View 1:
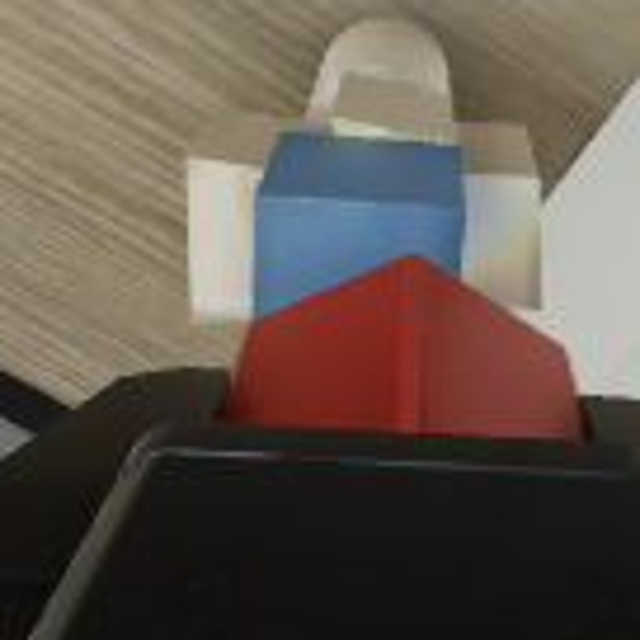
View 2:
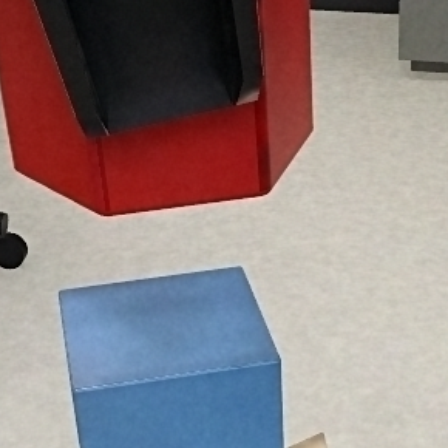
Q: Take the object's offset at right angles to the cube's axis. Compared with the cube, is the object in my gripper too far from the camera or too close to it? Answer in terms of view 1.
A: It's too far from the camera.

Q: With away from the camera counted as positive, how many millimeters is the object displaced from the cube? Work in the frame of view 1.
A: 3.6 mm

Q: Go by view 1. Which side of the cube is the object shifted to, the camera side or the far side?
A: The far side, 3.6 mm.

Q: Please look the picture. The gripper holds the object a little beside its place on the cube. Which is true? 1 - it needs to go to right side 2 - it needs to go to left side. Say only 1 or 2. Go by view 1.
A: 2

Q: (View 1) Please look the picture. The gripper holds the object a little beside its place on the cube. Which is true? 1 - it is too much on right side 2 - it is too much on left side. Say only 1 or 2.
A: 1

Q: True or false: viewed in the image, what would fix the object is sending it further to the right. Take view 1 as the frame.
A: False
